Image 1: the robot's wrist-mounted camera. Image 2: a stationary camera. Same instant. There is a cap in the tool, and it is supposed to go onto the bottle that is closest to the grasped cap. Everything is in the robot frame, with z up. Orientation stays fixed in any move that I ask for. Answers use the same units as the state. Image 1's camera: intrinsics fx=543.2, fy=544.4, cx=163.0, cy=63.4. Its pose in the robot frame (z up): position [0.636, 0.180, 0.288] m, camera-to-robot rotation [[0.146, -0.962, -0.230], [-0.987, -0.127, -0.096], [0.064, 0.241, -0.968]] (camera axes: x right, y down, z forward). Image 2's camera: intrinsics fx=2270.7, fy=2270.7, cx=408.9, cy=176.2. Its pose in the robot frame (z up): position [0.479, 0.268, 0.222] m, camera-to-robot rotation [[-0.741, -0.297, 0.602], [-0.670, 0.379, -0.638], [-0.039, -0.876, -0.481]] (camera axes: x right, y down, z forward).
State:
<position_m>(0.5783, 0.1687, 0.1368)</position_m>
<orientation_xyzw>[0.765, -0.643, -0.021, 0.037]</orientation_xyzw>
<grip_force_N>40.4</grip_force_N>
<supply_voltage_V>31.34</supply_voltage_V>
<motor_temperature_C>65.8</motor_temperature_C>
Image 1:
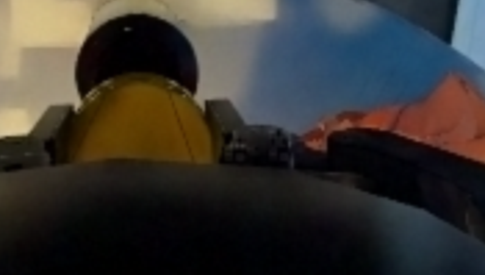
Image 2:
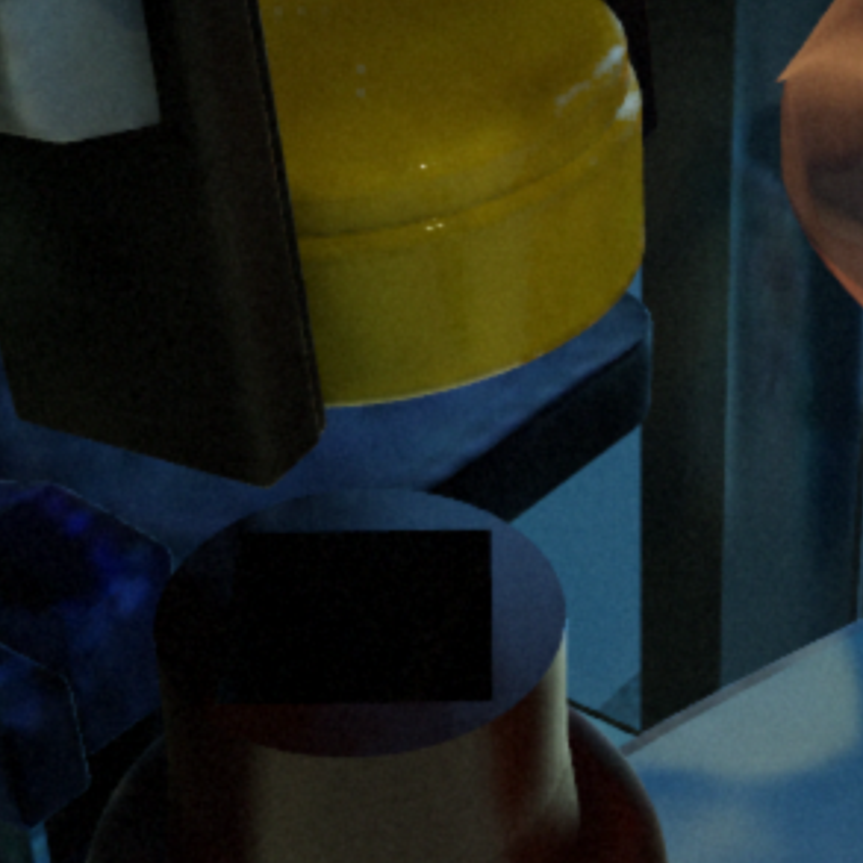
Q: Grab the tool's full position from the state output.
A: (0.5783, 0.1687, 0.1368)
